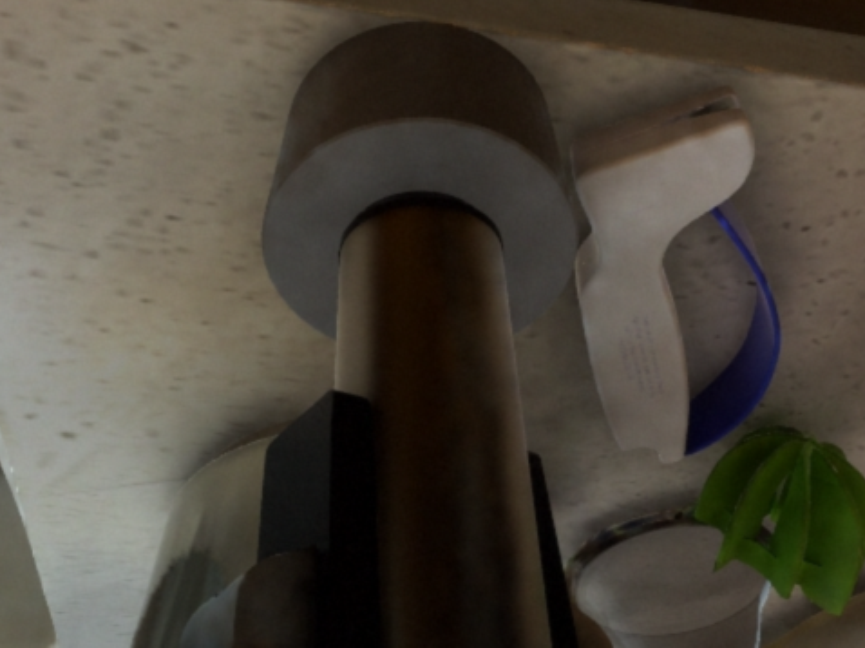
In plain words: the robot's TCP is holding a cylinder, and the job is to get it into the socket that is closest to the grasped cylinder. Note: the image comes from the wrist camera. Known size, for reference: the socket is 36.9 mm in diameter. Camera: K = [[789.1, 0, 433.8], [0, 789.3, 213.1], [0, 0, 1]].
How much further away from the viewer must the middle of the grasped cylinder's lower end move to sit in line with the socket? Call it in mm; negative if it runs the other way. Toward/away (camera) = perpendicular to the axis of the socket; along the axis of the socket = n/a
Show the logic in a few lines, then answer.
Leading end at (420, 251), socket at (420, 254)
Gap along the axis ≈ 19.2 mm
Pushed straight in, it lands at (420, 193)
Its miss has a component of 60.9 px toward the viewer
Scale that way ≈ 3.45 px/mm
Offset = 60.9 / 3.45 = 17.7 mm
Answer: 17.7

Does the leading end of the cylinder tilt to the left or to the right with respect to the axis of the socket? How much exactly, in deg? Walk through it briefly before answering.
Leading end at (420, 251)
50 mm back along its center line: (431, 500)
If it were straight, that would be at (422, 470)
The difference has a component of 8.2 px to the right
At about 6.51 px/mm, that's 8.2 / 6.51 = 1.3 mm
Its back end leans asin(1.3 / 50) = 1° that way, so its leading end points to the left
Answer: Left, 1 degree

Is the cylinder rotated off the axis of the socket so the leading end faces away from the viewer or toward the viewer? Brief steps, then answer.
Leading end at (420, 251)
50 mm back along its center line: (431, 500)
If it were straight, that would be at (422, 470)
The difference has a component of 35.9 px away from the viewer
At about 3.73 px/mm, that's 35.9 / 3.73 = 9.6 mm
Its back end leans asin(9.6 / 50) = 11° that way, so its leading end points toward the viewer
Answer: Toward
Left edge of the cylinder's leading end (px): (337, 253)
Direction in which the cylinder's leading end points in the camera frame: [-0.04, -0.76, 0.65]
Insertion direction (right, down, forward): [-0.02, -0.62, 0.79]
